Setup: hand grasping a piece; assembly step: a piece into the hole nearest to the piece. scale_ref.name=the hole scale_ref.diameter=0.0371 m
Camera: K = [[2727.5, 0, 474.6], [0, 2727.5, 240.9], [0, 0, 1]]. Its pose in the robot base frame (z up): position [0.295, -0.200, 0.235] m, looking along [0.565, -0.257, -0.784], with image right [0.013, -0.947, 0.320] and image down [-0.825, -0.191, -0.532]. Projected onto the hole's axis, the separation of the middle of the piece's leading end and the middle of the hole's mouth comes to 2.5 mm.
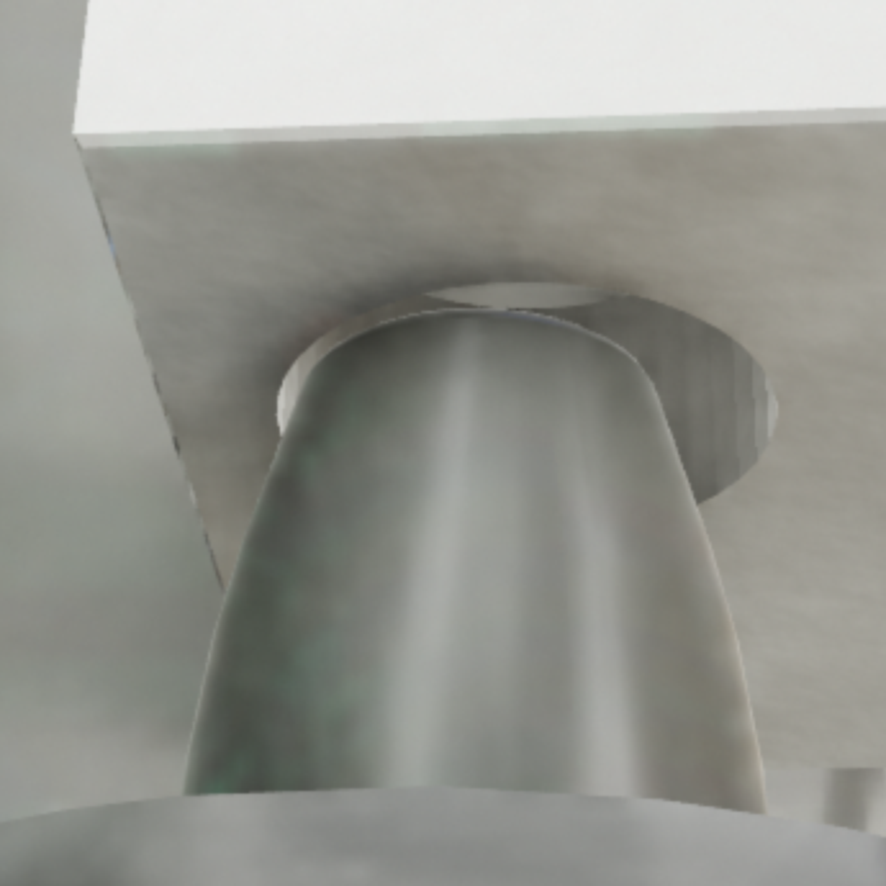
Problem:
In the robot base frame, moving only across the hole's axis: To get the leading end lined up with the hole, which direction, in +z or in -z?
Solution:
-z

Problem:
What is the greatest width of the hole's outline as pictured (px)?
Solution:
499 px

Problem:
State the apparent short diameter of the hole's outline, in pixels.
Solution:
256 px

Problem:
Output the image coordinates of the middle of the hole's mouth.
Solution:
(526,420)

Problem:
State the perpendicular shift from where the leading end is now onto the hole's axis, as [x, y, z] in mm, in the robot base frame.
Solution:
[0.0, -6.3, -7.6]

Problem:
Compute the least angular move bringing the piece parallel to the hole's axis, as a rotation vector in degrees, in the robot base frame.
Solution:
[0, 3, -1]

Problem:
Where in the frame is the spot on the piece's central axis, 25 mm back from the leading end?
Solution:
(474,715)

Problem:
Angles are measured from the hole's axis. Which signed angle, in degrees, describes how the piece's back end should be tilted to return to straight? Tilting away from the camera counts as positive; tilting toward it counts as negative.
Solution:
-3°

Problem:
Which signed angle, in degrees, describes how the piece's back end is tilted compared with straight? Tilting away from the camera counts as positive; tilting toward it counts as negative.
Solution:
+3°

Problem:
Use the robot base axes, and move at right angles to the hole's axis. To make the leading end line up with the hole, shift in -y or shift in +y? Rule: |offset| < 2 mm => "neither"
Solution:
-y

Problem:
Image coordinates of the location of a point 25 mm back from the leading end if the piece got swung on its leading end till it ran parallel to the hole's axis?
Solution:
(473,706)

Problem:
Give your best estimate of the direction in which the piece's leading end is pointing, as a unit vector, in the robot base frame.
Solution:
[1.00, 0.02, 0.05]

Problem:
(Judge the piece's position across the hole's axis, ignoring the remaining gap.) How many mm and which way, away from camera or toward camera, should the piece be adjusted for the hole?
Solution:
9.2 mm away from the camera.

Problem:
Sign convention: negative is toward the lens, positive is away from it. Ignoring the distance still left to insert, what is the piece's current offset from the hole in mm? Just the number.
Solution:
-9.2

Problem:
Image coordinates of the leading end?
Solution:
(478,383)

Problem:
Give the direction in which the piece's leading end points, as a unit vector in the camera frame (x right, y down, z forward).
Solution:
[0.01, -0.85, 0.52]
